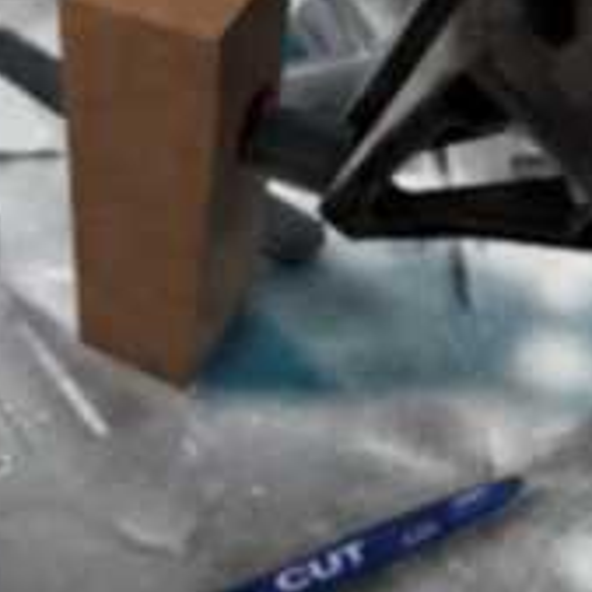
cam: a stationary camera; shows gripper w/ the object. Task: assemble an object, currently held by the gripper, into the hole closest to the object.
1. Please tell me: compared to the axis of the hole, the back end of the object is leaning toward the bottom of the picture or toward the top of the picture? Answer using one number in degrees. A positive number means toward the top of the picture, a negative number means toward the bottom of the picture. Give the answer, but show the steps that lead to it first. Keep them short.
Leading end at [255, 136]
20 mm back along its center line: [330, 159]
If it were straight, that would be at [329, 160]
The difference has a component of 1.7 px toward the top of the picture
At about 4.14 px/mm, that's 1.7 / 4.14 = 0.4 mm
Its back end leans asin(0.4 / 20) = 1° that way, so its leading end points toward the bottom of the picture
Final answer: +1
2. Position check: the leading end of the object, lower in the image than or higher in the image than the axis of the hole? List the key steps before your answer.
Leading end at [255, 136], hole at [254, 121]
Gap along the axis ≈ 0.7 mm
Pushed straight in, it lands at [252, 135]
Its miss has a component of 13.4 px toward the bottom of the picture
Scale that way ≈ 4.05 px/mm
Offset = 13.4 / 4.05 = 3.3 mm
Final answer: lower
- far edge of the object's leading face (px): [261, 137]
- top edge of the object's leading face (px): [267, 99]
